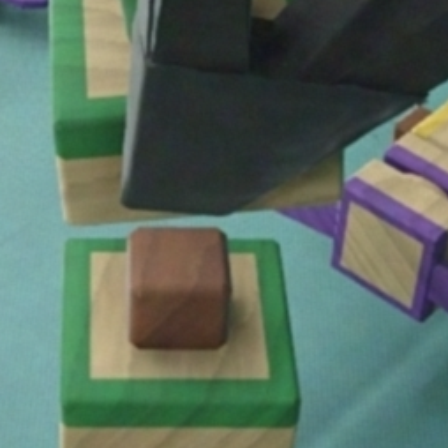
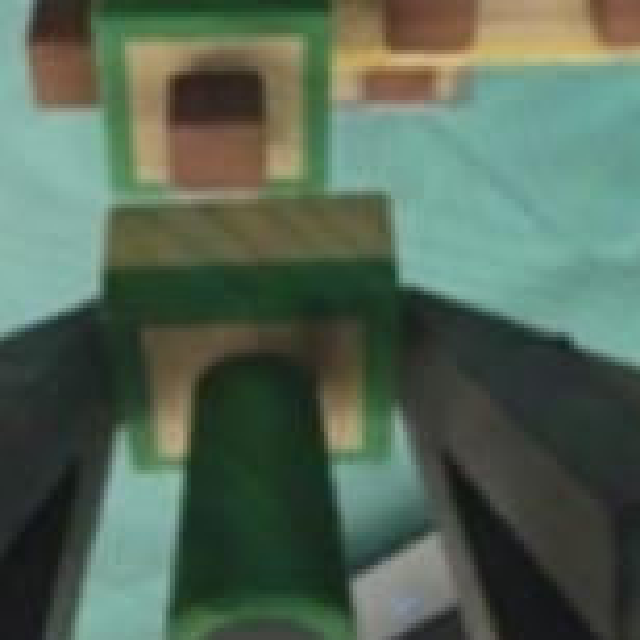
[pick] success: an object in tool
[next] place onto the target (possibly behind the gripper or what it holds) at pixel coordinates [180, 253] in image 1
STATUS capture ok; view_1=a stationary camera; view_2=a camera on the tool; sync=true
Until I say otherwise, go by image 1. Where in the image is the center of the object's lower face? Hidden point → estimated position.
[193, 133]
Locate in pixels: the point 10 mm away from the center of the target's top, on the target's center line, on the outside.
[183, 197]
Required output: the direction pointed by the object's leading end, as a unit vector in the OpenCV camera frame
[0.07, 0.79, 0.62]
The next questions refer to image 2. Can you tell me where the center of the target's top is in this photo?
[216, 162]
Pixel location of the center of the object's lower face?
[253, 286]
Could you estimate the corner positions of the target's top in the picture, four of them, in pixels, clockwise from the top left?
[165, 124], [264, 121], [265, 198], [171, 201]
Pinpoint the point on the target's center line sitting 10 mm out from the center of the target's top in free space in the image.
[216, 211]
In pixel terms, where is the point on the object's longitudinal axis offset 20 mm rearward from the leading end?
[256, 422]
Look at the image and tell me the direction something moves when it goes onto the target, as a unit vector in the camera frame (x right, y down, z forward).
[0.00, -0.69, 0.73]
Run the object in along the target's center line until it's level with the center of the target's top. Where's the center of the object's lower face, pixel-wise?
[249, 159]
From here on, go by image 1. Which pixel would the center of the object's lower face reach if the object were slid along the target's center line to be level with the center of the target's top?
[183, 277]
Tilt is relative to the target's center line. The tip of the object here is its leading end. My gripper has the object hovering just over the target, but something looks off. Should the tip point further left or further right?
Further left.
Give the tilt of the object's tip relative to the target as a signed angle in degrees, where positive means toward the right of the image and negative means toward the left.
+5.3°
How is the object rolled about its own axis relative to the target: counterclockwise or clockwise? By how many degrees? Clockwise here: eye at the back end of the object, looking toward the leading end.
1.6° counterclockwise
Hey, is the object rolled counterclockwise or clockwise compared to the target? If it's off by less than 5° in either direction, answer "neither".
neither
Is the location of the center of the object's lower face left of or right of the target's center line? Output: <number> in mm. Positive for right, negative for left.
1
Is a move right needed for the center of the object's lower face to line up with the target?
No
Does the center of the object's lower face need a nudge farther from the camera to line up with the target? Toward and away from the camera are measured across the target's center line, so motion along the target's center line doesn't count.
Yes
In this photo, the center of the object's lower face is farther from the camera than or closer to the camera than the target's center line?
Closer
